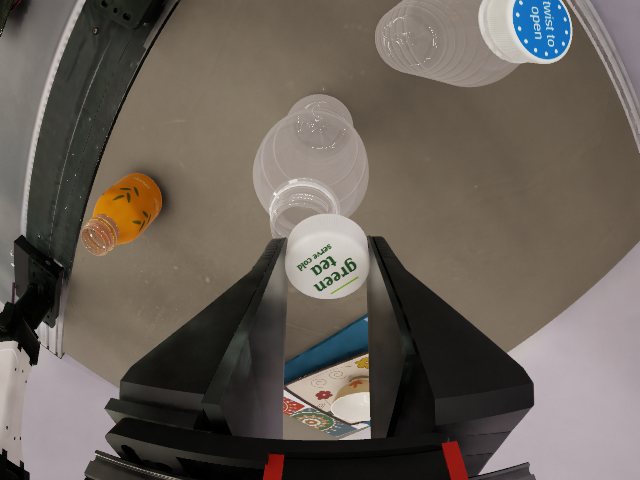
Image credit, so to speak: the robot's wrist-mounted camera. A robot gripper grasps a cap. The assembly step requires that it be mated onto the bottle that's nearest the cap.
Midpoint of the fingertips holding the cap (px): [327, 274]
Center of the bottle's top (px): [301, 230]
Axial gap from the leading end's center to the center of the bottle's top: 11 mm
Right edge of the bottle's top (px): [331, 233]
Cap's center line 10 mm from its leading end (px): [327, 265]
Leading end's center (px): [327, 249]
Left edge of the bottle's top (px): [270, 227]
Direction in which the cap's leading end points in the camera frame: [0.02, -0.55, 0.84]
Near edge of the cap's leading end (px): [332, 213]
